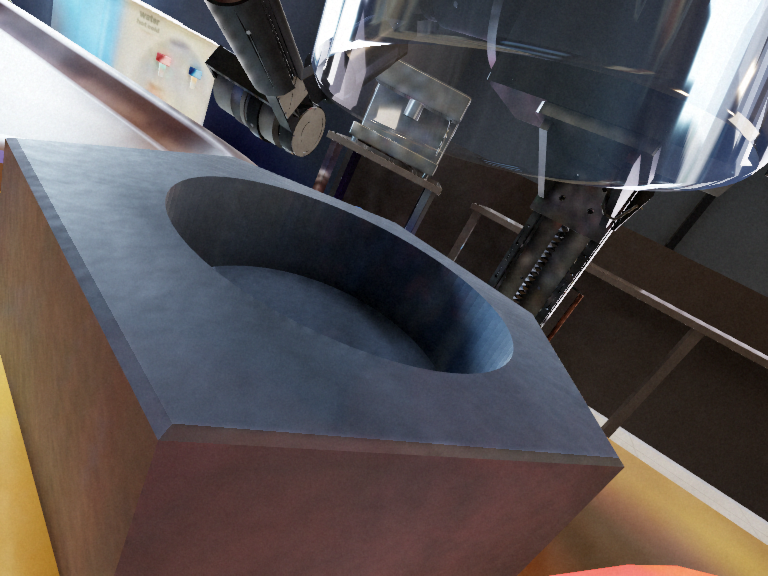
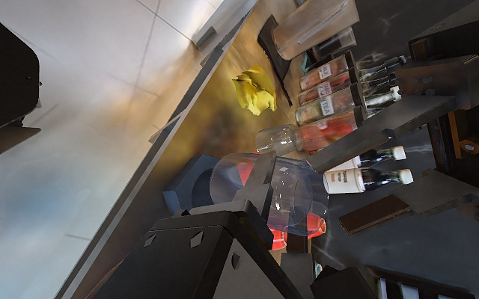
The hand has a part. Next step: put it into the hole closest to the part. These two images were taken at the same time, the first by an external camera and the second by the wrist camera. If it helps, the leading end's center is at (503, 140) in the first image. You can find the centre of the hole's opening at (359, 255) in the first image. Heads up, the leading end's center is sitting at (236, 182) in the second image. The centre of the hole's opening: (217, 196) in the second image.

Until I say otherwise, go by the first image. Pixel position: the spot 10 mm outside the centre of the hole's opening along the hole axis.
(377, 217)
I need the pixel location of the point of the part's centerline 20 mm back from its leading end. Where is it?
(539, 29)
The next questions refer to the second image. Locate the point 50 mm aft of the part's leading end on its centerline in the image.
(264, 188)
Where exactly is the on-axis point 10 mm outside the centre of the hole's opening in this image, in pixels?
(222, 196)
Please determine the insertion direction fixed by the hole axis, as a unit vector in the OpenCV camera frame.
[-0.70, 0.21, 0.68]
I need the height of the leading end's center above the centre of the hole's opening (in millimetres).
36 mm
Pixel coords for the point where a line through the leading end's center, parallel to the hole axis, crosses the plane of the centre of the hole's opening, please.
(219, 184)
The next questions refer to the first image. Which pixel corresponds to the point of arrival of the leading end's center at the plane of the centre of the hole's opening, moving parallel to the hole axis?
(420, 288)
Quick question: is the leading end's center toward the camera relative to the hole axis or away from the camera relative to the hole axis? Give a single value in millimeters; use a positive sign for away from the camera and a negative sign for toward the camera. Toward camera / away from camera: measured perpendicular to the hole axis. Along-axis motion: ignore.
-2
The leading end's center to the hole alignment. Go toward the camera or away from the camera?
away
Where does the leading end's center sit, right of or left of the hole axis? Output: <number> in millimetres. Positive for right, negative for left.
16
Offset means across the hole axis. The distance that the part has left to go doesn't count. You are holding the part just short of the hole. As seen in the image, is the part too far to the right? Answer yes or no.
Yes
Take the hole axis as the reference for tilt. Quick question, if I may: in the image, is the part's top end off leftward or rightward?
It is off 12° leftward.
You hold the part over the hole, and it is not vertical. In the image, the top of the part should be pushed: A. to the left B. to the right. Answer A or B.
B
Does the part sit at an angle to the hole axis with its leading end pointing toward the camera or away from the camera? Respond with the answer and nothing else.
toward
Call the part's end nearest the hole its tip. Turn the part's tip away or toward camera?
away
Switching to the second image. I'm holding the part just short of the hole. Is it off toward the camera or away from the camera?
It's off away from the camera.
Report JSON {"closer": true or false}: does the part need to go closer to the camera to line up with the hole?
{"closer": true}
